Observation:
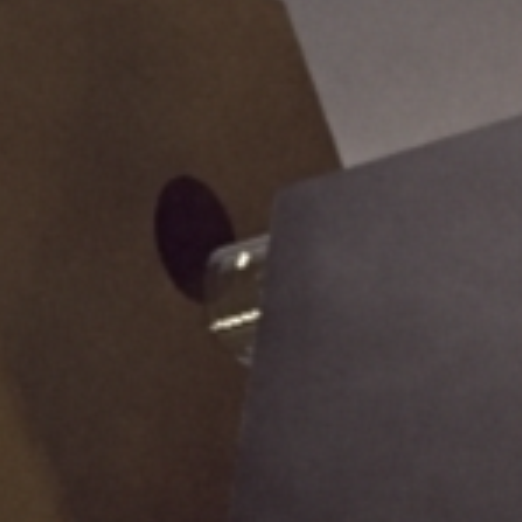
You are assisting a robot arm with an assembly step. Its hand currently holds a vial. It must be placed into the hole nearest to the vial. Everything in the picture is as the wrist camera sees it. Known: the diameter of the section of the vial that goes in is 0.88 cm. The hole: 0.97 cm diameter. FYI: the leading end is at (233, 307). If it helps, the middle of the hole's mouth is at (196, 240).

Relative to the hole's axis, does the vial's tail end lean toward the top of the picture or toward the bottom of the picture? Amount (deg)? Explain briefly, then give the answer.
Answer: Leading end at (233, 307)
10 mm back along its center line: (348, 275)
If it were straight, that would be at (347, 281)
The difference has a component of 5.8 px toward the top of the picture
At about 14.11 px/mm, that's 5.8 / 14.11 = 0.4 mm
Its tail end leans asin(0.4 / 10) = 2° that way, so its leading end points toward the bottom of the picture
Final answer: up, 2 deg

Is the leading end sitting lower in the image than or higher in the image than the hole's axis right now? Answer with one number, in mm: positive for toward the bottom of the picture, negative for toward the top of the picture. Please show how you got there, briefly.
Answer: Leading end at (233, 307), hole at (196, 240)
Gap along the axis ≈ 2.1 mm
Pushed straight in, it lands at (210, 312)
Its miss has a component of 74.0 px toward the bottom of the picture
Scale that way ≈ 13.59 px/mm
Offset = 74.0 / 13.59 = 5.4 mm
Final answer: 5.4
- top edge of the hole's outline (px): (180, 175)
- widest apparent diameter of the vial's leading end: 120 px
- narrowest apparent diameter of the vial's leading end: 66 px
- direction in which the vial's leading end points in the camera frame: [-0.88, 0.23, 0.41]
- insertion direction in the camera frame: [-0.88, 0.19, 0.44]
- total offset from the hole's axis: 5.5 mm
